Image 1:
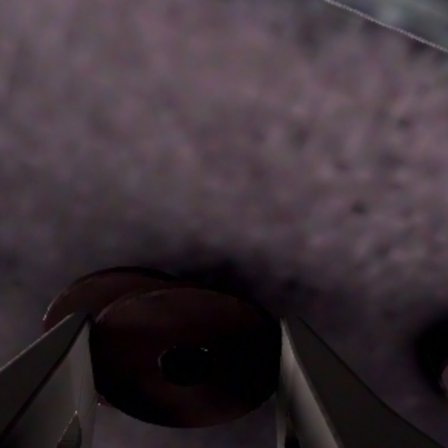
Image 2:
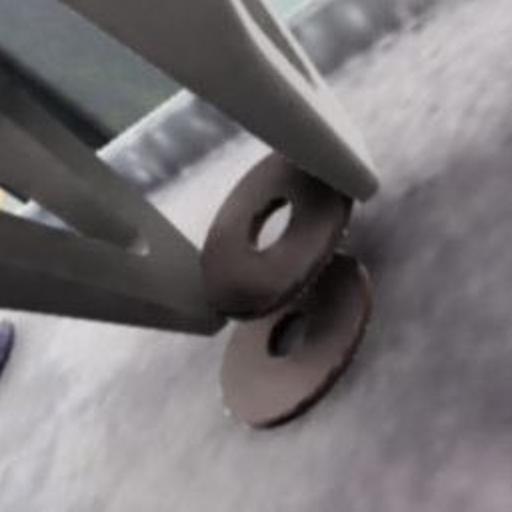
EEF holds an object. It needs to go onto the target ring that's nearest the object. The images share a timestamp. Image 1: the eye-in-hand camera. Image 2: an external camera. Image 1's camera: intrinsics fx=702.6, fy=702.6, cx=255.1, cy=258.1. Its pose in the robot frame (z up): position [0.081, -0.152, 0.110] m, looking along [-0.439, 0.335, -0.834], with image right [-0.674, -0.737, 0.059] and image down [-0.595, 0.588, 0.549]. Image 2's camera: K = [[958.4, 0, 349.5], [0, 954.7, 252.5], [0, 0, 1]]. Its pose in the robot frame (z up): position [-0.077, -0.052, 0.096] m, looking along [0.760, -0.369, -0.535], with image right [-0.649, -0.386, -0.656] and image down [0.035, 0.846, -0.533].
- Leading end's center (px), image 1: x=187, y=355
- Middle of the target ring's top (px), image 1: x=132, y=347
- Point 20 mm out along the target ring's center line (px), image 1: x=120, y=441
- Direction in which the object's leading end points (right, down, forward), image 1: [-0.04, -0.63, 0.78]
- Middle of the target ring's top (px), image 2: x=287, y=333
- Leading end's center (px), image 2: x=279, y=231
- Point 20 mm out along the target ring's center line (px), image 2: x=185, y=261
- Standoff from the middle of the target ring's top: 10 mm
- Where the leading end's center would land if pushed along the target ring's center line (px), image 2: x=325, y=266
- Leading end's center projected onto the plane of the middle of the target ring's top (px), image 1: x=188, y=313

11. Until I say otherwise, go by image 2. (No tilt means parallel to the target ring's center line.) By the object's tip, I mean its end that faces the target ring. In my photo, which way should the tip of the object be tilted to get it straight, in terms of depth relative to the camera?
Toward the camera

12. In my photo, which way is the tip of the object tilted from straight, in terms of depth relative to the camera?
Away from the camera

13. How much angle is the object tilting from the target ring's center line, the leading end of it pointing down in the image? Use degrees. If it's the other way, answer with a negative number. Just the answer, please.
-3

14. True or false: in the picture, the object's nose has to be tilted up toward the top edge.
False

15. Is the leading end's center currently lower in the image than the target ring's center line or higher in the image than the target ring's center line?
Higher

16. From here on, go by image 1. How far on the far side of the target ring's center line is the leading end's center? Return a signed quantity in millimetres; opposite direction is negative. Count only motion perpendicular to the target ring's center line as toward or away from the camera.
-8

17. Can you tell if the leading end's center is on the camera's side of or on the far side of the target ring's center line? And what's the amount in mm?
Camera's side, 8 mm
